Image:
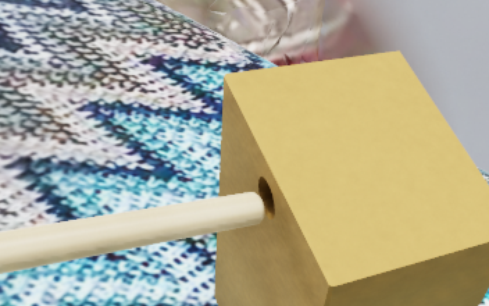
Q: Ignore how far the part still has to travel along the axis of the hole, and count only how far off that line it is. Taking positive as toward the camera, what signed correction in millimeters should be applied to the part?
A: -4.3 mm
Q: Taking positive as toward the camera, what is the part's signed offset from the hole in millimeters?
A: +4.3 mm
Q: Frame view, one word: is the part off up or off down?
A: down
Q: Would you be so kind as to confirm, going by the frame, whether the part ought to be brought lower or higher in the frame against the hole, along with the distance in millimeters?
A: Higher, 1.3 mm
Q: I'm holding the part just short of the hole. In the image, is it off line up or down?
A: down
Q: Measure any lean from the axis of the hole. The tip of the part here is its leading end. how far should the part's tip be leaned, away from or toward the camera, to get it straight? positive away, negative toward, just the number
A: -2°
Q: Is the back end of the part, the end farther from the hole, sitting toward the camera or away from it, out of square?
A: Toward the camera
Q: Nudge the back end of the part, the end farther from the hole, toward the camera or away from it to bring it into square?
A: Away from it
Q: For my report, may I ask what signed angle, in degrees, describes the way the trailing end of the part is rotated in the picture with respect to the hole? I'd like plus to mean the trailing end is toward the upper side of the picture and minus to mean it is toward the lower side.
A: +2°
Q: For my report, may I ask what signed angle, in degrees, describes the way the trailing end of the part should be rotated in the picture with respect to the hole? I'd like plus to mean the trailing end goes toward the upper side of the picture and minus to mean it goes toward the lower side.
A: -2°
